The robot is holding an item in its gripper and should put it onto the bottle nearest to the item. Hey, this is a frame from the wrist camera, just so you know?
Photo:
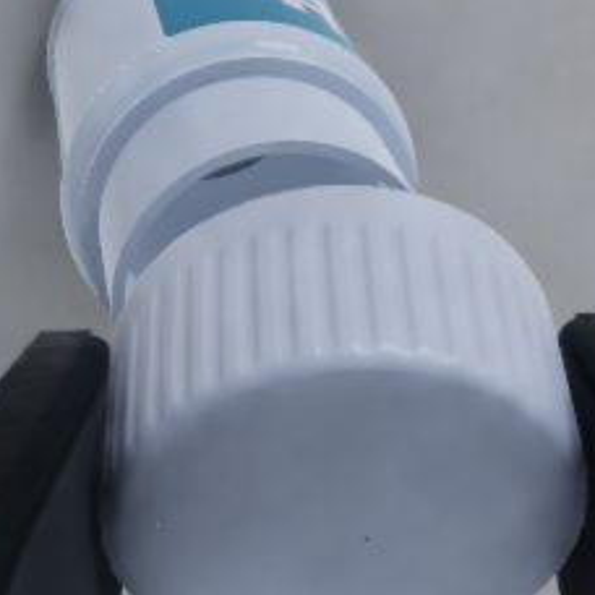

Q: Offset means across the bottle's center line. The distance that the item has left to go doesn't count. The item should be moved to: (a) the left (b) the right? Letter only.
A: a
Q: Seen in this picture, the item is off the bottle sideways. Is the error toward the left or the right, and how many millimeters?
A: Toward the right, 2 mm
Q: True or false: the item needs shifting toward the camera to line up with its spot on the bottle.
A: False
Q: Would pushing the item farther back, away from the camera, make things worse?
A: No
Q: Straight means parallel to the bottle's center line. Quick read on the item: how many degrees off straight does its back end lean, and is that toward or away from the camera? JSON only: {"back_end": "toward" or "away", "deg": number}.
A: {"back_end": "away", "deg": 11}
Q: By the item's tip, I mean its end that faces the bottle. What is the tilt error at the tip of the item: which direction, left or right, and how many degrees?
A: Right, 12°
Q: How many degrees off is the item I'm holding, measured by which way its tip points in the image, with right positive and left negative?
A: 12°
